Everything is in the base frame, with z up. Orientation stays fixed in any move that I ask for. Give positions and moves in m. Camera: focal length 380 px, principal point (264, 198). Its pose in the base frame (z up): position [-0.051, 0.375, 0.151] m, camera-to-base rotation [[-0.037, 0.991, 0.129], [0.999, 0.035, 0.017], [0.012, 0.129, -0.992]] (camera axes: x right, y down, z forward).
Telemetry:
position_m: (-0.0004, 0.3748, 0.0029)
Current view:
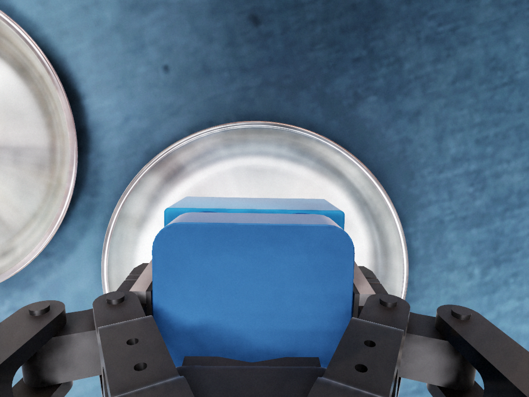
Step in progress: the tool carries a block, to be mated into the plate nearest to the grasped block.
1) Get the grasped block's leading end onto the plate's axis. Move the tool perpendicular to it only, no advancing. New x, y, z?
(0.0054, 0.3759, 0.0029)
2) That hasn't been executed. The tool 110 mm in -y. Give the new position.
(-0.0004, 0.2648, 0.0029)
